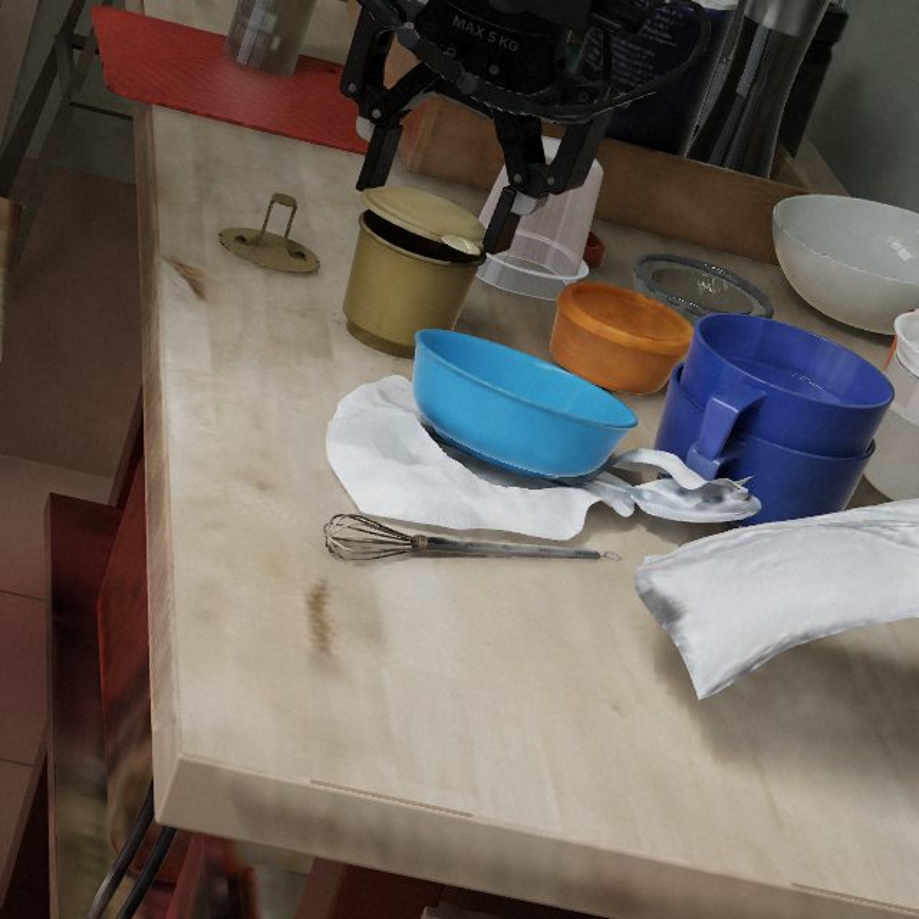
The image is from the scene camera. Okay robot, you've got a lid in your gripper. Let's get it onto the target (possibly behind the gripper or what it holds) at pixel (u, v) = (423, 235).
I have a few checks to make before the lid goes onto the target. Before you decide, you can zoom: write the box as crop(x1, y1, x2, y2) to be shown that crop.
crop(230, 110, 480, 360)
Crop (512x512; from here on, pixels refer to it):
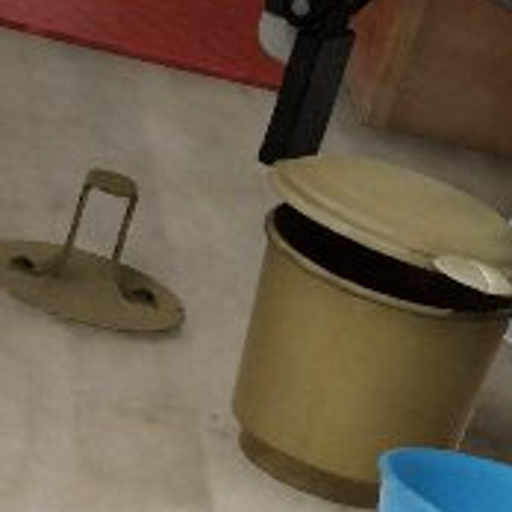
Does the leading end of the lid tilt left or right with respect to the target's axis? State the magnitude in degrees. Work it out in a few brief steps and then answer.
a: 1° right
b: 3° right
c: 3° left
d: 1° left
Leading end at (404, 227)
10 mm back along its center line: (417, 192)
If it were straight, that would be at (415, 192)
The difference has a component of 2.1 px right
At about 3.92 px/mm, that's 2.1 / 3.92 = 0.5 mm
Its rear end leans asin(0.5 / 10) = 3° that way, so its leading end points left
So: c
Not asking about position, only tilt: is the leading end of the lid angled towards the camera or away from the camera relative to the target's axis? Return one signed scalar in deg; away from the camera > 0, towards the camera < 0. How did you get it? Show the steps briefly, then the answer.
If it were straight, the lid would be seen about 73° from end-on
It's seen about 78° from end-on
Its rear end leans 78 - 73 = 5° away from the camera, so its leading end points towards the camera
So: -5
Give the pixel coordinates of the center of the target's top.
(396, 255)
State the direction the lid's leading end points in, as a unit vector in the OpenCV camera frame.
[-0.35, 0.89, 0.28]
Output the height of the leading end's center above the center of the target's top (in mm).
5.7 mm
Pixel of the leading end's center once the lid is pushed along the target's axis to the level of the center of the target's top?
(397, 248)
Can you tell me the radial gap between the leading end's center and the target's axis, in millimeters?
6.5 mm
